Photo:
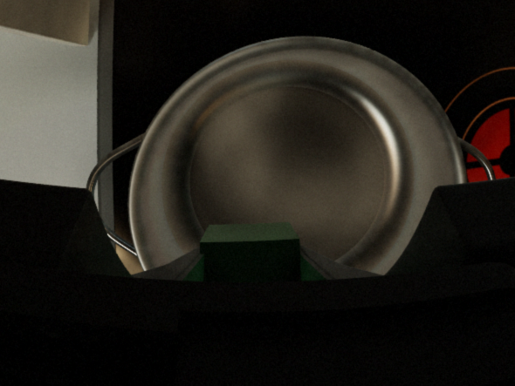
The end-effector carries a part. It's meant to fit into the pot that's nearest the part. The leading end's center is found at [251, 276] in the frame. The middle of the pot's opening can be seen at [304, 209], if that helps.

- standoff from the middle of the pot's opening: 7.9 mm
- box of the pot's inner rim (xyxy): [136, 44, 459, 353]
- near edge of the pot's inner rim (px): [258, 51]
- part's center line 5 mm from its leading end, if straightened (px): [251, 281]
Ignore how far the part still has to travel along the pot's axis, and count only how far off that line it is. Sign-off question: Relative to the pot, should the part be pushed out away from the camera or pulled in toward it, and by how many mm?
In toward the camera, 15.8 mm
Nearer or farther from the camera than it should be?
farther
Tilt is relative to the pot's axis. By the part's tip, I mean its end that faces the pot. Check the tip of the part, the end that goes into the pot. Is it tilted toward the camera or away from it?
Away from it
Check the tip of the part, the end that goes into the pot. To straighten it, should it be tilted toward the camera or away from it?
Toward the camera
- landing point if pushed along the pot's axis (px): [250, 268]
